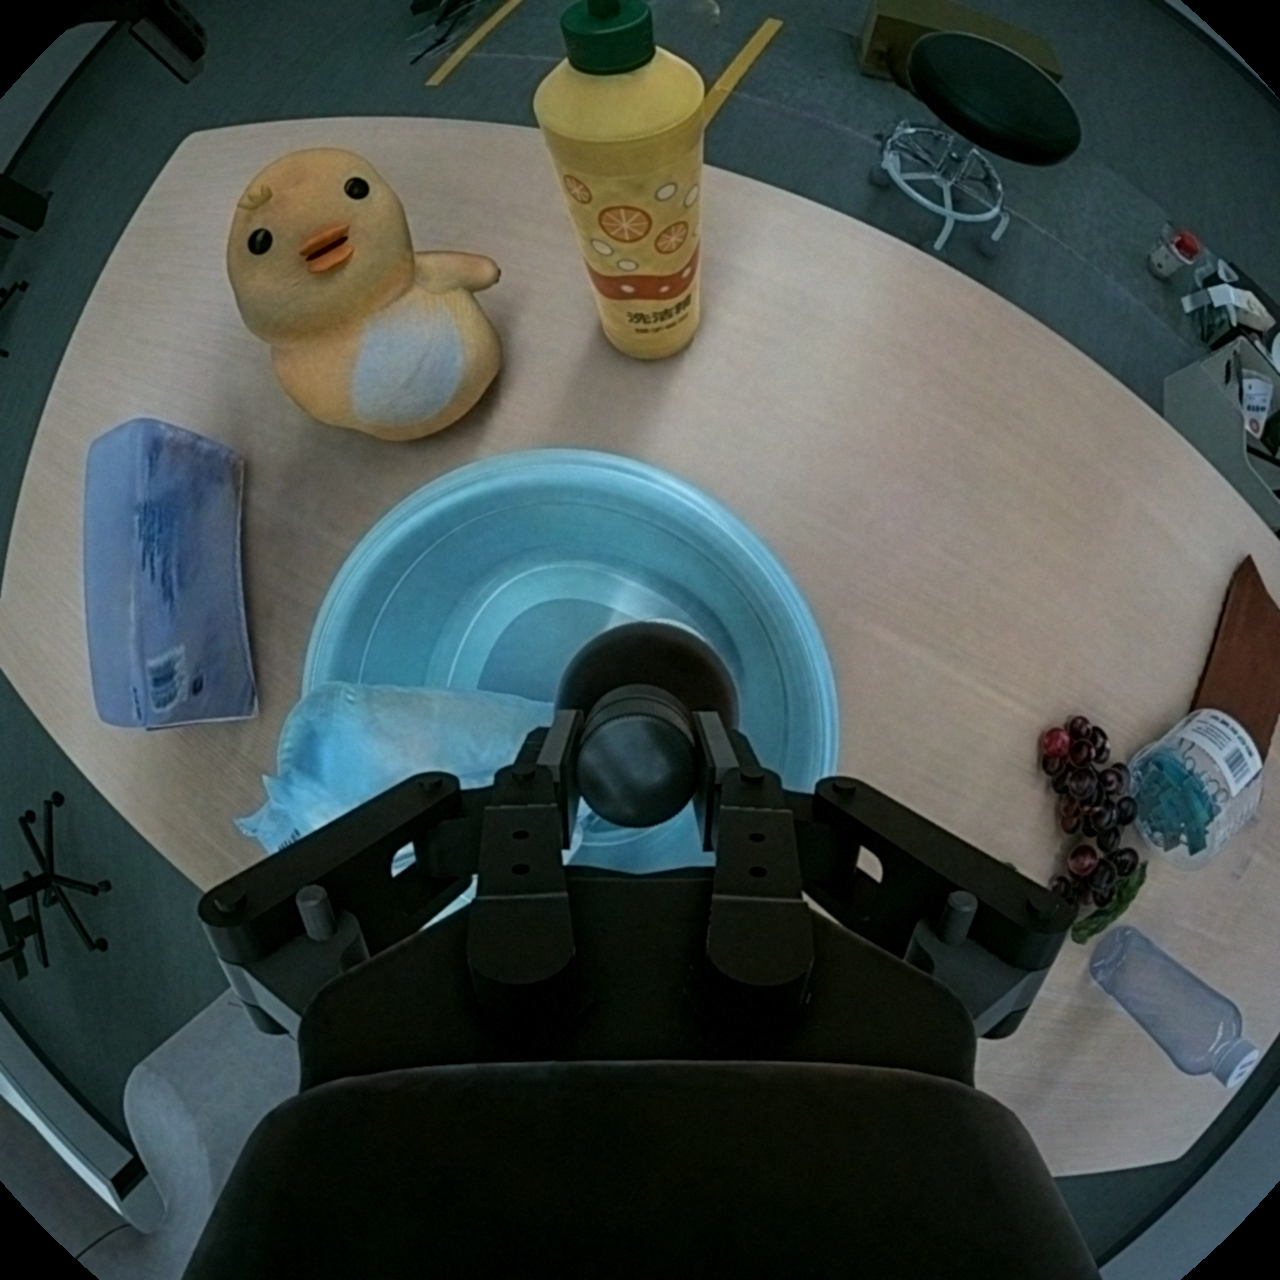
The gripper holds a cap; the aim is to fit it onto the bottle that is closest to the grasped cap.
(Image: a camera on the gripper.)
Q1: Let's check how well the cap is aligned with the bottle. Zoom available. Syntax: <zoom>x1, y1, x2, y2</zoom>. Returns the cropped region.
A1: <zoom>520, 610, 720, 810</zoom>
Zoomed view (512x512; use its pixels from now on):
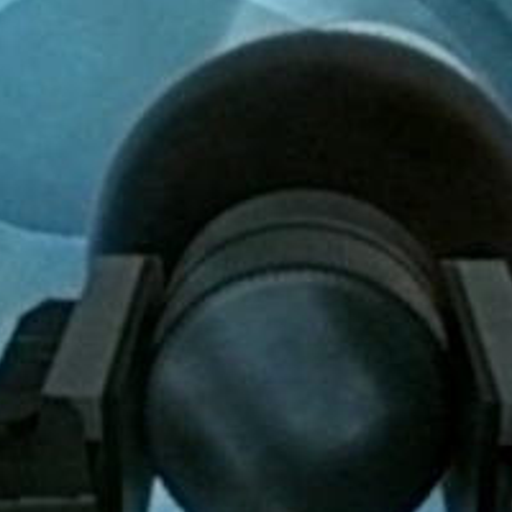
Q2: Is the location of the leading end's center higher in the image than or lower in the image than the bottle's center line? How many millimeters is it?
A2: 0.1 mm lower
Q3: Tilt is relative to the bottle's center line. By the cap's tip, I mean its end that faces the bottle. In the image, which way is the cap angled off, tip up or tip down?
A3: Tip up
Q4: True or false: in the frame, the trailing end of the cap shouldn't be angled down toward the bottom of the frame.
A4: True
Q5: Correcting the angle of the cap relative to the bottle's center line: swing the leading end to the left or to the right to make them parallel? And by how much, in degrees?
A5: 5 deg right
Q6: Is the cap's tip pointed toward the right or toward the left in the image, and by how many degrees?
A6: Toward the left, 5°
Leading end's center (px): (299, 360)
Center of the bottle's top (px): (303, 334)
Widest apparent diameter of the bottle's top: 291 px
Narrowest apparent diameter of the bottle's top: 278 px
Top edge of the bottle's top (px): (303, 190)
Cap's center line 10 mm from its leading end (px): (299, 393)
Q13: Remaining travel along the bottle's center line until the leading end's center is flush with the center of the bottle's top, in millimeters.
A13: Can't tell exactly when looking along the axis: about 0 to 17 mm. A side view would settle it.
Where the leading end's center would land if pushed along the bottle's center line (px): (308, 335)
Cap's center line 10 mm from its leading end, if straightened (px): (291, 385)
